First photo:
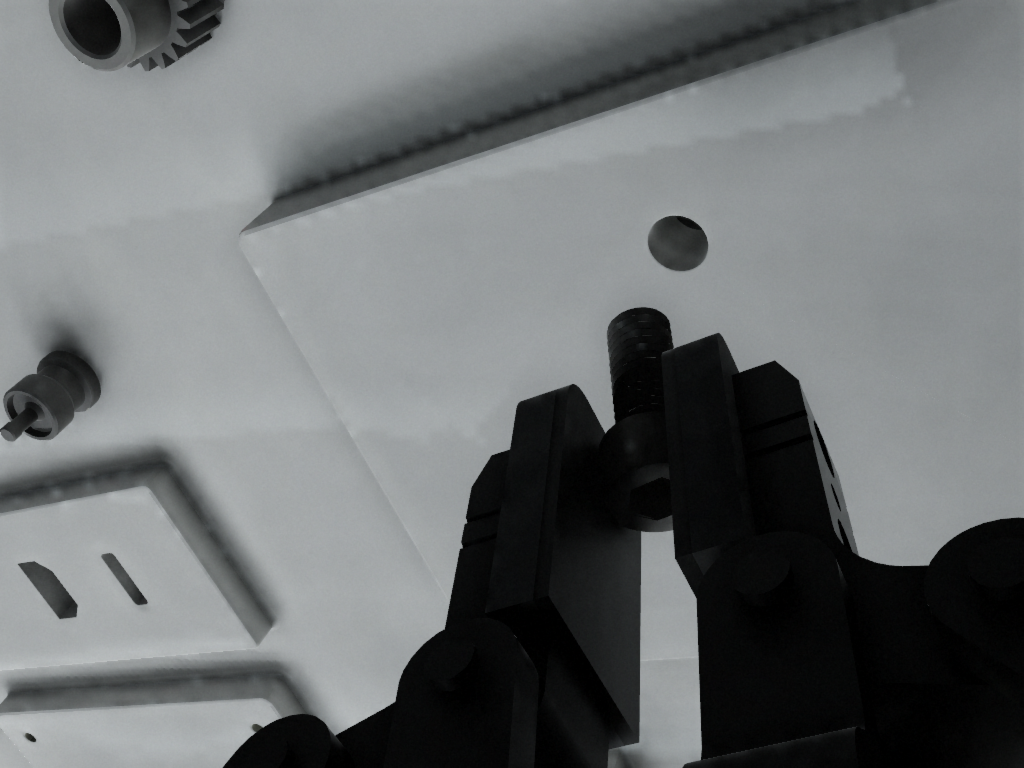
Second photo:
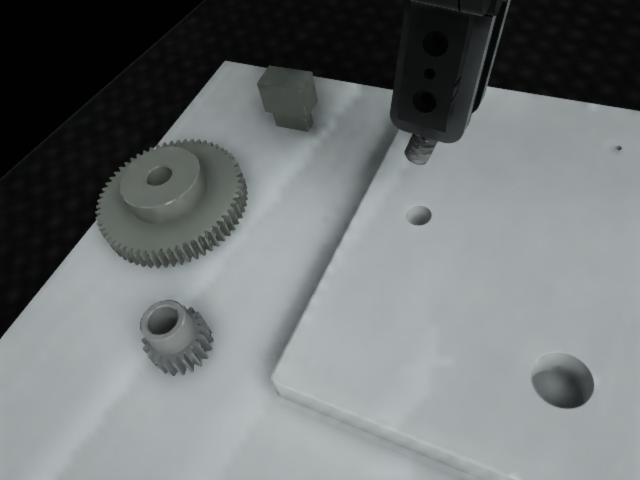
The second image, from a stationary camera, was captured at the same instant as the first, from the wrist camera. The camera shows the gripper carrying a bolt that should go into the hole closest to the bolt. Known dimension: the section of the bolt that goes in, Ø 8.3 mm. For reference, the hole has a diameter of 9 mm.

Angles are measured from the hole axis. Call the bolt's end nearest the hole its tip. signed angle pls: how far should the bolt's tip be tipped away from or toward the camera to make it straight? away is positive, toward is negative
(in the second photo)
+7.1°
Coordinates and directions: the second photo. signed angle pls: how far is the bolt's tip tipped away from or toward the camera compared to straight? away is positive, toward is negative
-7.1°
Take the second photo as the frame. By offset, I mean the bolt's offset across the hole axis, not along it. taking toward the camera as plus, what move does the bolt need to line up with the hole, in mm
+2.5 mm
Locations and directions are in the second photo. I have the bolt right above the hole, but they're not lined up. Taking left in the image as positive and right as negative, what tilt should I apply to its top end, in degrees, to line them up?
22.2°
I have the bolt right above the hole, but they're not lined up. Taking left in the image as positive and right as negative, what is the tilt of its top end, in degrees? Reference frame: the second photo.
-22.2°
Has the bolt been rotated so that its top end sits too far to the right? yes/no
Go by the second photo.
yes
